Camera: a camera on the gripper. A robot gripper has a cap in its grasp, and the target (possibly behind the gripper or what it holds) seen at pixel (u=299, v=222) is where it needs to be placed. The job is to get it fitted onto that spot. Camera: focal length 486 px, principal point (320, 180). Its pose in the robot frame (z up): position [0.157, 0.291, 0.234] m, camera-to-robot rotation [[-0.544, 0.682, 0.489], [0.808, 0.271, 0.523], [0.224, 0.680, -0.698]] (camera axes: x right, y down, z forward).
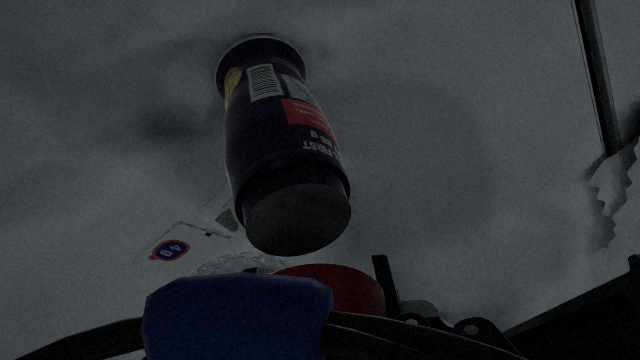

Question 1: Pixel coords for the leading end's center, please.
(315, 304)
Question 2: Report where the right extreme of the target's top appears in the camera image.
(351, 209)
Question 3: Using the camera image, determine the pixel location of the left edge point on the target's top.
(246, 236)
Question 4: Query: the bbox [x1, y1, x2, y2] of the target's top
[245, 183, 351, 256]
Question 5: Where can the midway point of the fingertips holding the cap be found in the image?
(316, 275)
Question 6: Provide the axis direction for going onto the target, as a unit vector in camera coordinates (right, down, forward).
[-0.22, -0.68, 0.70]
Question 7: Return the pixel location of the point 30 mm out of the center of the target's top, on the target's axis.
(316, 286)
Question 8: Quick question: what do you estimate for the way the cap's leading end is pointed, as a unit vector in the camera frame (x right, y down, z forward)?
[-0.06, -0.69, 0.72]
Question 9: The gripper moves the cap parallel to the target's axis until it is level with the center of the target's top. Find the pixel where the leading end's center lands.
(300, 243)
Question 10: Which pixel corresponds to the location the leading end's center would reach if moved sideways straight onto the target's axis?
(315, 284)
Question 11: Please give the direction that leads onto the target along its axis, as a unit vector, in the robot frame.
[0.00, 0.00, -1.00]
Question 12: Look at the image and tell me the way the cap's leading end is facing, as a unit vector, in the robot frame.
[-0.09, 0.15, -0.99]
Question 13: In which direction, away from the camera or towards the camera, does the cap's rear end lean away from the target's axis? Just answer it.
Towards
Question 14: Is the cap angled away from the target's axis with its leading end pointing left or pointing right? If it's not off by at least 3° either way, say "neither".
Right
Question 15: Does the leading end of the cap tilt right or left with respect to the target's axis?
Right
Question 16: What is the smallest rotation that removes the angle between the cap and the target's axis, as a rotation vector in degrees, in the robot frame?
[-8, -5, 0]
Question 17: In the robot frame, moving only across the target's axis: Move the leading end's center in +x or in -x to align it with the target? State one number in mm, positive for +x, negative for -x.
-10.6
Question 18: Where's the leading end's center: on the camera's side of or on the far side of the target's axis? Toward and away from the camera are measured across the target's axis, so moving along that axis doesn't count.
Far side
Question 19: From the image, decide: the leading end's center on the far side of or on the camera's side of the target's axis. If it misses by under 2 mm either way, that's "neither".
Far side
